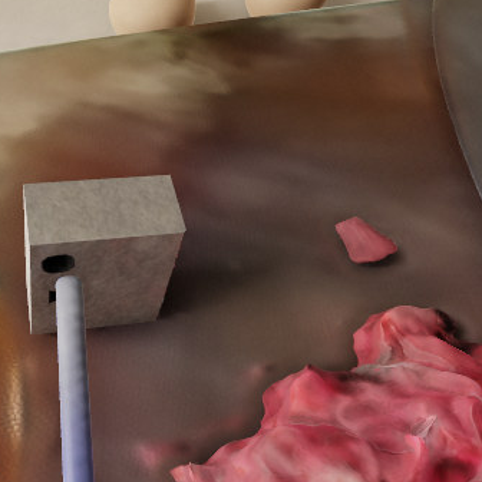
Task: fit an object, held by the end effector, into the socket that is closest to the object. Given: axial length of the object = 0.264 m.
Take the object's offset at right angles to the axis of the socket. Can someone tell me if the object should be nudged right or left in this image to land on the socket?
It should be nudged left.
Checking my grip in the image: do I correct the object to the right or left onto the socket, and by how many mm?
Left, 2.3 mm
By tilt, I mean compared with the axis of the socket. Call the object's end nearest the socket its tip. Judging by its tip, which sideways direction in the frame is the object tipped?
Right
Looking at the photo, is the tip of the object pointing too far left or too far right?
It's pointing too far right.
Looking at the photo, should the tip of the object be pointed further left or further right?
It should be pointed further left.
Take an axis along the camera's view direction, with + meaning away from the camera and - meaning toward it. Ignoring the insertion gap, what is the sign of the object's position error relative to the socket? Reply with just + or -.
-
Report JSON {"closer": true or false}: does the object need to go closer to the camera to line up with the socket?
{"closer": false}
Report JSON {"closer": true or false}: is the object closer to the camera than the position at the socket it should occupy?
{"closer": true}
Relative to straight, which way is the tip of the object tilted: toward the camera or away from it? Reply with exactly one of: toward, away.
toward
